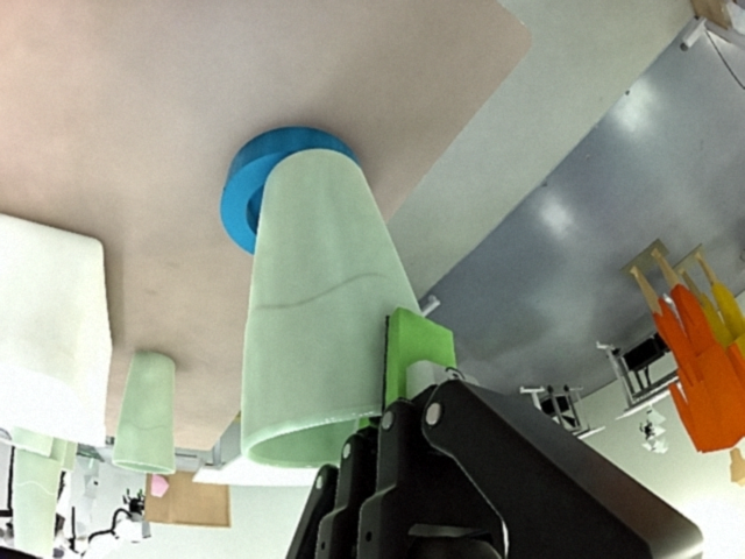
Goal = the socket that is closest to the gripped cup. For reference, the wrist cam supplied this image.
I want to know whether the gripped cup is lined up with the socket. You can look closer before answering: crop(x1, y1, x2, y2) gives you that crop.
crop(60, 60, 520, 520)
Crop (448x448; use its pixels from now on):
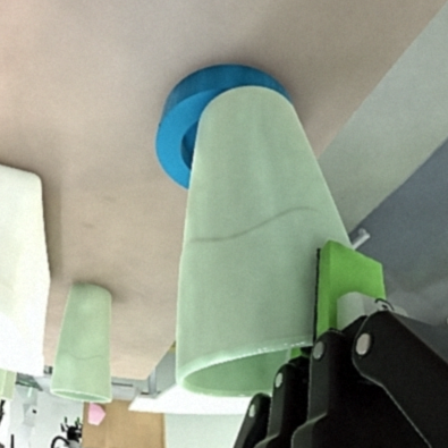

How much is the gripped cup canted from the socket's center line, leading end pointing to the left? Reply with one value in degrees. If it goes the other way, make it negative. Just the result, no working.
2.3

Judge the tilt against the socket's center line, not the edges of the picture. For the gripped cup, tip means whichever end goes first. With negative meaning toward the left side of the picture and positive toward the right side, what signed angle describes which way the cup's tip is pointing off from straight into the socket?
-2.3°

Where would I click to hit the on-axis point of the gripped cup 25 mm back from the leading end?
(251, 151)

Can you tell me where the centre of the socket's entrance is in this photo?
(227, 151)

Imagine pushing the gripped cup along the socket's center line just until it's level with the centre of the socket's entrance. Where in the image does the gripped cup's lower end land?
(247, 124)

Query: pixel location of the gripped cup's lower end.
(248, 127)

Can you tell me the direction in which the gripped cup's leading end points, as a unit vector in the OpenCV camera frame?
[-0.19, -0.77, 0.61]

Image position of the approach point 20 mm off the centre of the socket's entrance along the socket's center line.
(227, 170)

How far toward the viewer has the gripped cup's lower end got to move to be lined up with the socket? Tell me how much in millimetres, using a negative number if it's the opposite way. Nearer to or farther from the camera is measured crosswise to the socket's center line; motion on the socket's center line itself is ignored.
-24.0

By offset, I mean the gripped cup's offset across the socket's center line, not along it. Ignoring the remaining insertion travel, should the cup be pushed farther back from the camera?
Yes.

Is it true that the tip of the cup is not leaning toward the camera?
Yes

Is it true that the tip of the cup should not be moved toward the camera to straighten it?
No

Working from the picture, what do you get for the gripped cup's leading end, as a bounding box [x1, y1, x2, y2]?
[199, 84, 296, 163]
